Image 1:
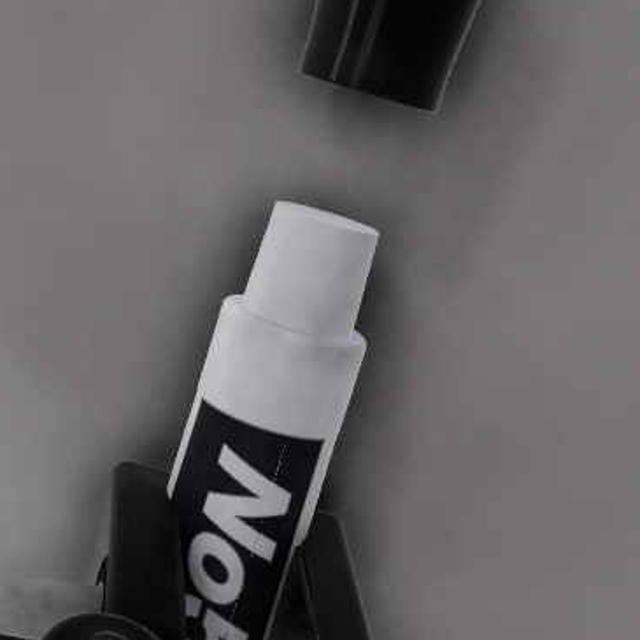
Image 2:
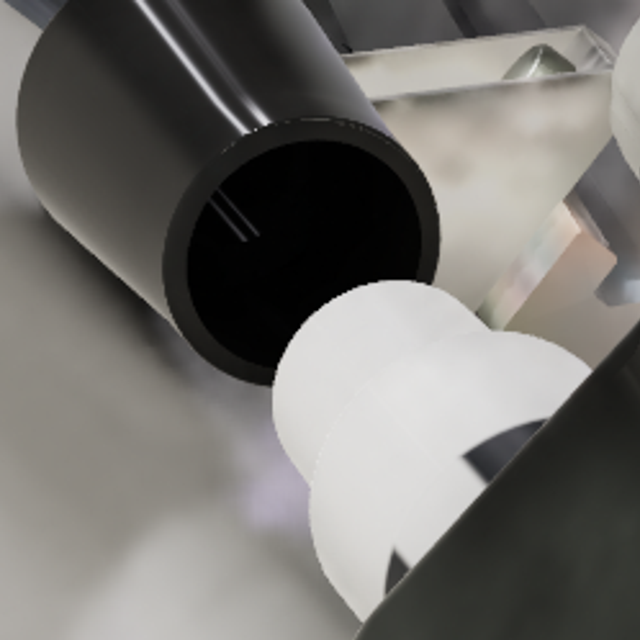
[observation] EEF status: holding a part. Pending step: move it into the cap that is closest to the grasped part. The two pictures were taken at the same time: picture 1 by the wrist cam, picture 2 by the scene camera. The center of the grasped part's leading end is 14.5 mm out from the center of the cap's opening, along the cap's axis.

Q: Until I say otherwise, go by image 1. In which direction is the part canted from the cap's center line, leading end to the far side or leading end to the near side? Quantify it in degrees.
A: 0°

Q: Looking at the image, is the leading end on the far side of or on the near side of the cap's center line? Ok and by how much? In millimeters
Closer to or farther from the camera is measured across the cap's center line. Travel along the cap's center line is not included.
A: Far side, 2 mm

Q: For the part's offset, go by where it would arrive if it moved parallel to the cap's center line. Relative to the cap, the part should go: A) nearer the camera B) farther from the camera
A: A

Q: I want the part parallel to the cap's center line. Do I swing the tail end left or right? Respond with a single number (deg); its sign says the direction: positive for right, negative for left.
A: 0
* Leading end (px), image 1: [327, 217]
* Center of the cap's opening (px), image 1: [366, 93]
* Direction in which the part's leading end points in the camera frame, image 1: [0.28, -0.95, -0.13]
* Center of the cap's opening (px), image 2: [305, 256]
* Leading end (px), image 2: [383, 388]
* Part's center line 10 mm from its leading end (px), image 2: [451, 466]
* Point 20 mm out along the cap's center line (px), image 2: [433, 404]
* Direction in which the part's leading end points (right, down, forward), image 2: [-0.45, -0.47, 0.76]
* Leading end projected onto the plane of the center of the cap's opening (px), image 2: [291, 282]
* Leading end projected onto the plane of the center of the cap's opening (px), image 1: [366, 93]

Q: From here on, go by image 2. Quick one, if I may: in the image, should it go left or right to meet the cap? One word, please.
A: right

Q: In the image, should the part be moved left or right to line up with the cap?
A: Right
